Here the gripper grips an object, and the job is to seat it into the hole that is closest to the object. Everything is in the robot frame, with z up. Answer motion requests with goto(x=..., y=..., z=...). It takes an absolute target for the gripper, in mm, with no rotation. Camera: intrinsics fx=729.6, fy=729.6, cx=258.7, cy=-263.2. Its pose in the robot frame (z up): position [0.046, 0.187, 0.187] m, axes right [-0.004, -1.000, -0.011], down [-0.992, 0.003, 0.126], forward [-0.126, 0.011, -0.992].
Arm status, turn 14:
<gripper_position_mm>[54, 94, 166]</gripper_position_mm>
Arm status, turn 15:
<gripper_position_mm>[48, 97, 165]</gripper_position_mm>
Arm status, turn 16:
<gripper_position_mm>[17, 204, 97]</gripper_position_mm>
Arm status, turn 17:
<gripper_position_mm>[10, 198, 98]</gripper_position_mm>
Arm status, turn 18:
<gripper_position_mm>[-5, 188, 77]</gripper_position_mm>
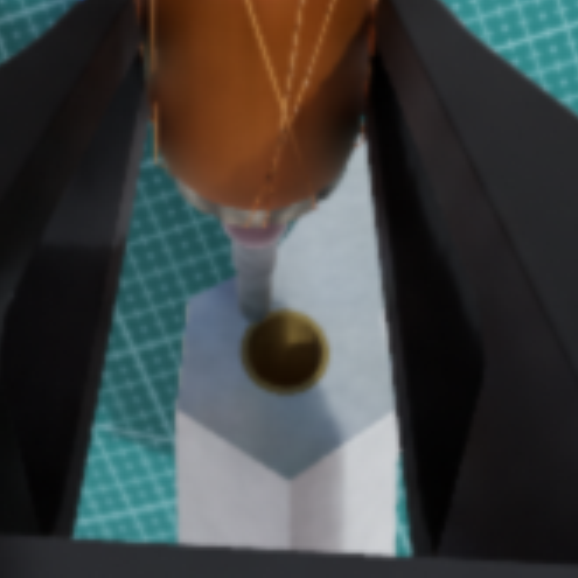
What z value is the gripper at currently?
77

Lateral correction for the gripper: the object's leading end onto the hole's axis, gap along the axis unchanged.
goto(x=-5, y=182, z=79)

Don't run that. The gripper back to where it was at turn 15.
goto(x=48, y=97, z=165)

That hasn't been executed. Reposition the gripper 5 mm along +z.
goto(x=-5, y=188, z=82)
